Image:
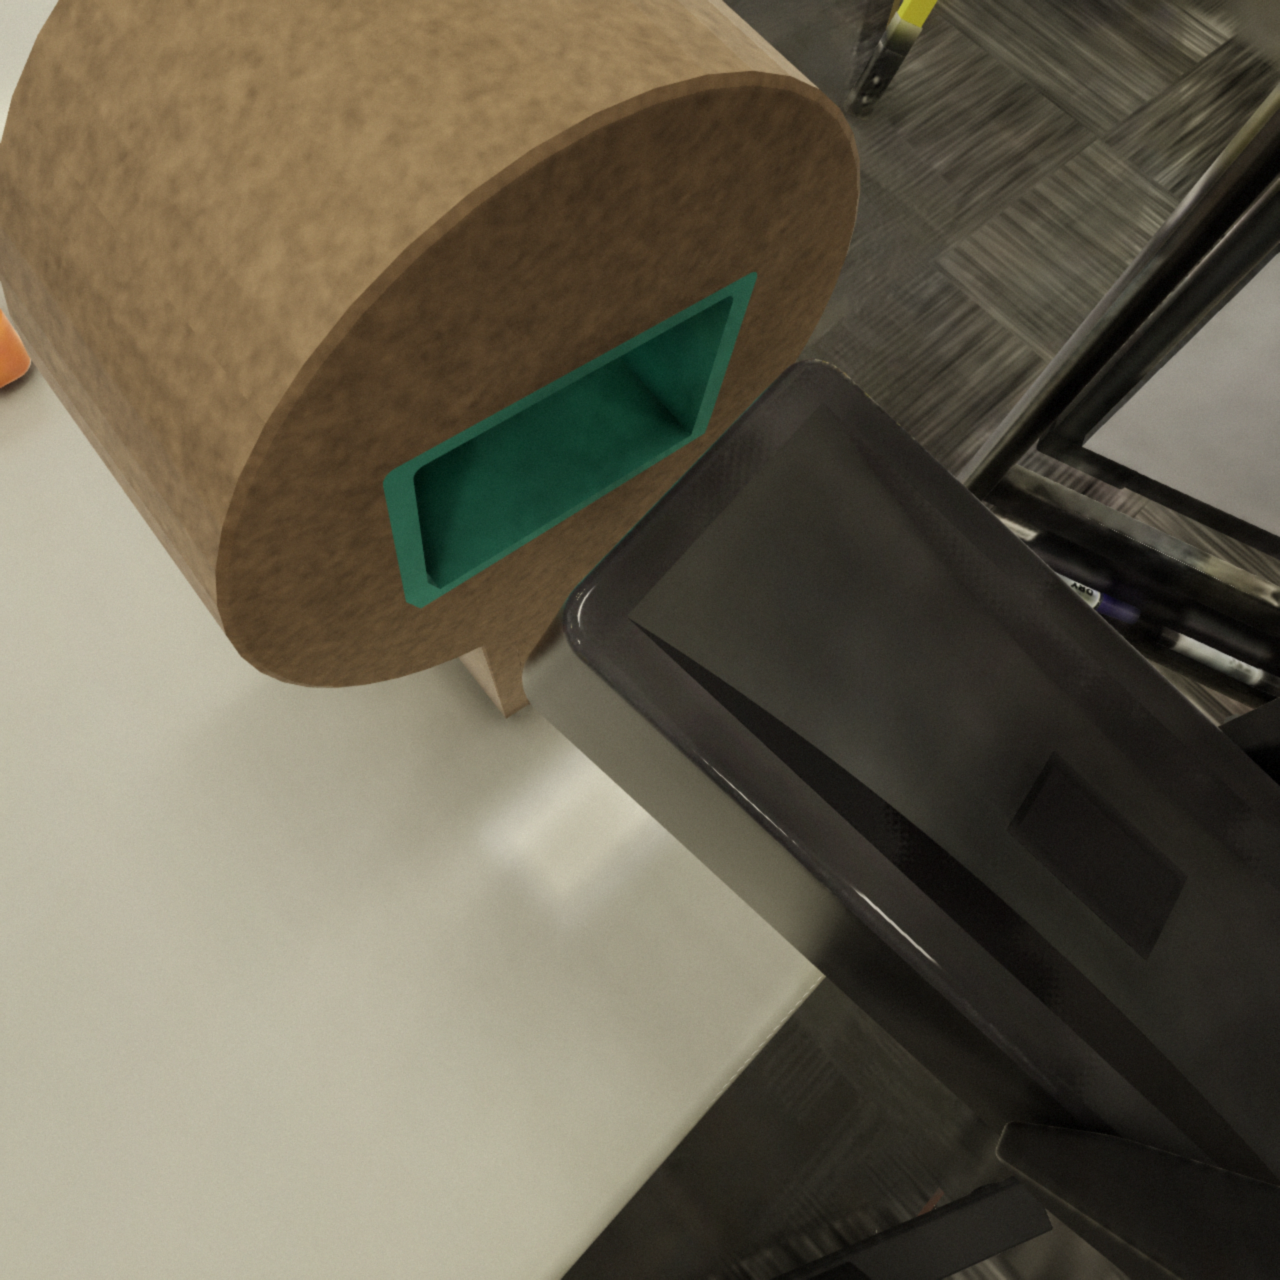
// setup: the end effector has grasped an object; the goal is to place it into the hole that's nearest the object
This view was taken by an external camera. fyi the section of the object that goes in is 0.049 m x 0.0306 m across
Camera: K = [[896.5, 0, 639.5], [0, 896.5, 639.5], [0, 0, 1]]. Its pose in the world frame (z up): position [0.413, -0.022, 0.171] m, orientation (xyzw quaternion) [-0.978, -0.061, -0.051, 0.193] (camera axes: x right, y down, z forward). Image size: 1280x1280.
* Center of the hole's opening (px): (578, 449)
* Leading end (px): (651, 516)
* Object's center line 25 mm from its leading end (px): (801, 655)
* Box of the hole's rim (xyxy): [411, 289, 739, 595]
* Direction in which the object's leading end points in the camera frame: [-0.74, -0.68, -0.03]
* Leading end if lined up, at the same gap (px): (656, 538)

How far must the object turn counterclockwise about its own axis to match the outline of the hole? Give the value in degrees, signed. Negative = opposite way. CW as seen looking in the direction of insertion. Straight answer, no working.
0.3

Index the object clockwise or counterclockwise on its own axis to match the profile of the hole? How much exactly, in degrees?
0.3° counterclockwise

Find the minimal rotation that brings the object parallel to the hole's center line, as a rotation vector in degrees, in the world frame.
[-8, -8, -12]

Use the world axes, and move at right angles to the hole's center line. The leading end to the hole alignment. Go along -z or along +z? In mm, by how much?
8.2 mm -z

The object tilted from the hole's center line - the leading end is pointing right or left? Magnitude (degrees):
5.9° left

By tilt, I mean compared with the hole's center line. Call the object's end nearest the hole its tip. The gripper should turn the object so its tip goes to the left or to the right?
So the tip goes to the right.

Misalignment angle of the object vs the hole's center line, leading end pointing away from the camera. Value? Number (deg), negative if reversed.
-14.9

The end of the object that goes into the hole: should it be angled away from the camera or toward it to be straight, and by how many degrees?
Away from the camera, 14.9°

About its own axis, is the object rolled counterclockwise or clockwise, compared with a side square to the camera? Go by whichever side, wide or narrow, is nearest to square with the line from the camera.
Clockwise

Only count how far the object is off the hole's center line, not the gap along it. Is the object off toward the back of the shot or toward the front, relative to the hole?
Toward the front

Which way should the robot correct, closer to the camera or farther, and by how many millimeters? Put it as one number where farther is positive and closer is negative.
+8.4 mm

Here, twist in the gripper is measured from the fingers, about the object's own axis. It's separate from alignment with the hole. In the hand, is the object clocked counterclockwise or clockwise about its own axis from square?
Counterclockwise

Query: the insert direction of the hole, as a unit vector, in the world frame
[-0.71, 0.71, 0.00]

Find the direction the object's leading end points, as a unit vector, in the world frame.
[-0.82, 0.54, 0.19]
